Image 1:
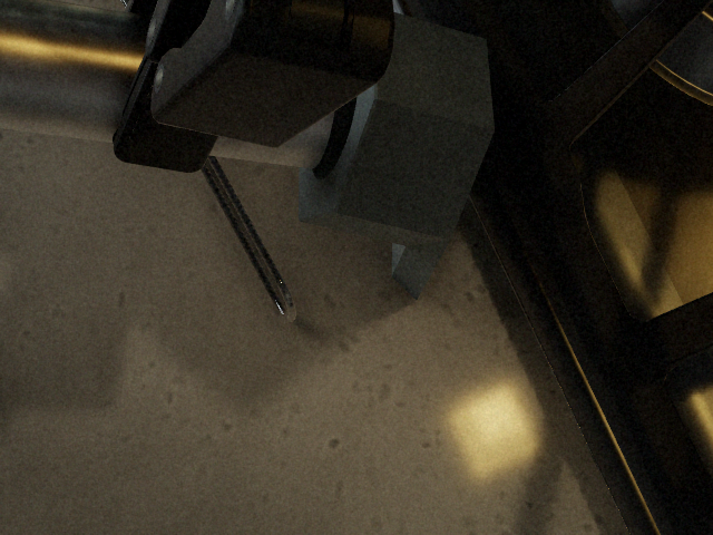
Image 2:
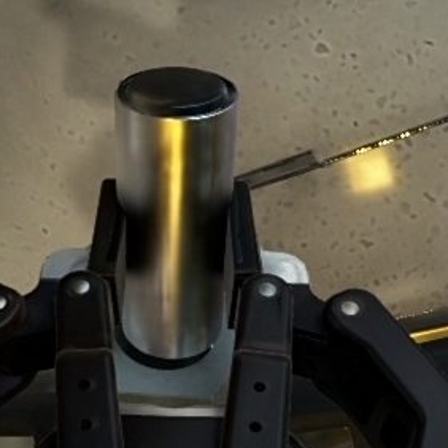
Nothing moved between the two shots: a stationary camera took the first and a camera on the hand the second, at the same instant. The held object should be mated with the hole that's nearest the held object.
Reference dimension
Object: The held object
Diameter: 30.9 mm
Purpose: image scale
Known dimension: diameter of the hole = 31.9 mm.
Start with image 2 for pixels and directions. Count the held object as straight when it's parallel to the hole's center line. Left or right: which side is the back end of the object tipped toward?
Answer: Left
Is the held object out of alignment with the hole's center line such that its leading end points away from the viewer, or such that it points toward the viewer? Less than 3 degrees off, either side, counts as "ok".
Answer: Toward
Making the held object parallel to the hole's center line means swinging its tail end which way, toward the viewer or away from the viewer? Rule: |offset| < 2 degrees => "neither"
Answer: Toward
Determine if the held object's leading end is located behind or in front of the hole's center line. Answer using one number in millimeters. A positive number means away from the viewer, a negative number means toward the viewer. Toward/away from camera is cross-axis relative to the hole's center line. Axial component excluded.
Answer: -0.1
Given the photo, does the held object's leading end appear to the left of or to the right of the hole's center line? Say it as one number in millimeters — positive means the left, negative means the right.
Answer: -2.1
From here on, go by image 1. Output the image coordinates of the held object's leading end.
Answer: (319, 106)
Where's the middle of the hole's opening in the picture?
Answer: (333, 117)
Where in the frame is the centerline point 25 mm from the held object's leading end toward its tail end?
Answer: (220, 92)
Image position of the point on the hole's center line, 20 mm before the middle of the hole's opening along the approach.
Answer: (257, 97)
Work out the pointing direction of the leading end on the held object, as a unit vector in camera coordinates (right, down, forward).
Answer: [0.95, 0.10, 0.28]
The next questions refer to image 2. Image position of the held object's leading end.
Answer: (172, 322)
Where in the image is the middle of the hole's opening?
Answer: (164, 329)
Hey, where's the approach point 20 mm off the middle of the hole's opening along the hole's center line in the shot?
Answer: (169, 286)
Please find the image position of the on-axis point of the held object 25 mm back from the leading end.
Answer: (173, 260)
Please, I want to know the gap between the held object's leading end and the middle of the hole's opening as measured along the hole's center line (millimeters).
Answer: 3.8
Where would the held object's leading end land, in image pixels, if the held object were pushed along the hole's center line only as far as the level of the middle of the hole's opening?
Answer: (171, 330)
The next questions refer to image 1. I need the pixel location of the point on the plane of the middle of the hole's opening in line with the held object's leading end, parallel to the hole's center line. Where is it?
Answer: (334, 110)
